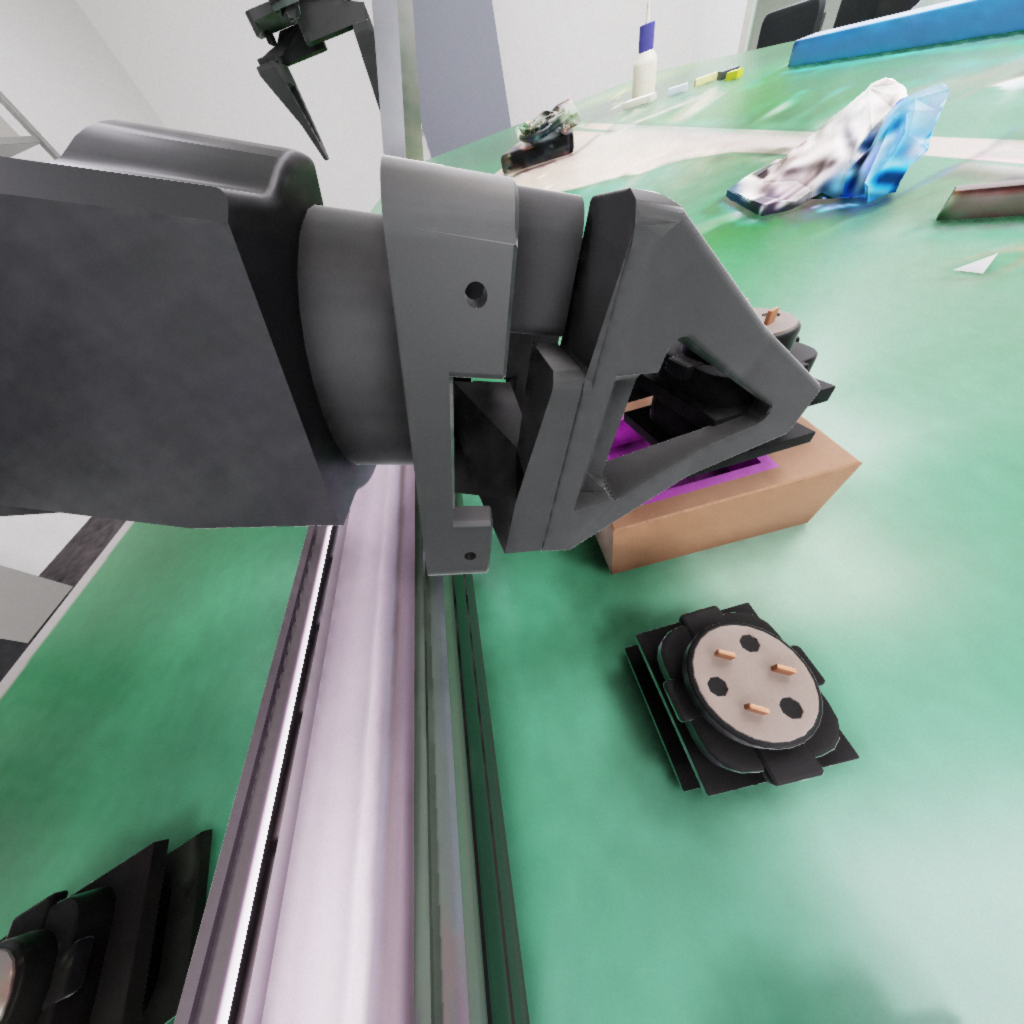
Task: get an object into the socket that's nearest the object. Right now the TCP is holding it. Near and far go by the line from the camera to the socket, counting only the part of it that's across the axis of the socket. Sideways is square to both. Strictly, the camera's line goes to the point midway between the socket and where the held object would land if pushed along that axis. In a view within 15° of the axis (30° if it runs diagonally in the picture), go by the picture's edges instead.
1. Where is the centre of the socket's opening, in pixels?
(667,443)

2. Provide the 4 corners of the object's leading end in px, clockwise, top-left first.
(622,420), (720,393), (810,442), (687,478)

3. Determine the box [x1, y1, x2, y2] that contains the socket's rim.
[594, 397, 761, 499]

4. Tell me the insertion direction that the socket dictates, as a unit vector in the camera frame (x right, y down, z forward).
[0.23, 0.58, 0.78]

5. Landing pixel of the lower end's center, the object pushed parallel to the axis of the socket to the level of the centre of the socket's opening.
(699,449)

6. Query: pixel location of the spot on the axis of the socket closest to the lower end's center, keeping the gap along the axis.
(671,425)

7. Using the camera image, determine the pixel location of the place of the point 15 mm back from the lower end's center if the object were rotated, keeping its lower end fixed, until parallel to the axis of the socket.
(717,394)

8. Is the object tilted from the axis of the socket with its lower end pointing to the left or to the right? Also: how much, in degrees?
0°

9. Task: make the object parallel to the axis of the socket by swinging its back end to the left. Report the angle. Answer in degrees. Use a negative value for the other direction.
0

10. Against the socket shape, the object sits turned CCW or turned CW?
CCW

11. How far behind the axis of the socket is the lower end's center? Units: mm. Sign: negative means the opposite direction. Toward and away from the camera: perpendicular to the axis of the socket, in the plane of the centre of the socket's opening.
-0.7

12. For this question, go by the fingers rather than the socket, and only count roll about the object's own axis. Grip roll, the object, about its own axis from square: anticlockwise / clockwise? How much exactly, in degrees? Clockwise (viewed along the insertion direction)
Anticlockwise, 6°

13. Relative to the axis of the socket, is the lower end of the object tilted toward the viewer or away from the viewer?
Toward

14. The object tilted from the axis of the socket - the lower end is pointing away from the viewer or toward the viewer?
Toward
